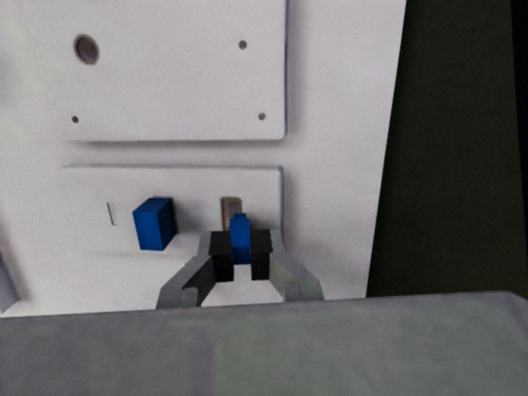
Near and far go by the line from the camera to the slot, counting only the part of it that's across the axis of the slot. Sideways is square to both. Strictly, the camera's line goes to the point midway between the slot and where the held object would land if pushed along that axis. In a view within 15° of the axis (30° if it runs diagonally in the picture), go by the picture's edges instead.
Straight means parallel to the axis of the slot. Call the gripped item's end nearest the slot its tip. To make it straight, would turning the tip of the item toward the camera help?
Yes
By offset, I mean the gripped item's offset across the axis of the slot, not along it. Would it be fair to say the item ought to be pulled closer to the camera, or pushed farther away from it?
pulled
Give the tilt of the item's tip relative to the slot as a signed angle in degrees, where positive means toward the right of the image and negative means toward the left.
-9°
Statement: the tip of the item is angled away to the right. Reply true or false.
false
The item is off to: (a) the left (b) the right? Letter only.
b
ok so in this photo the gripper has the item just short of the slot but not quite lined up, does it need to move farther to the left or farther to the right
farther to the left
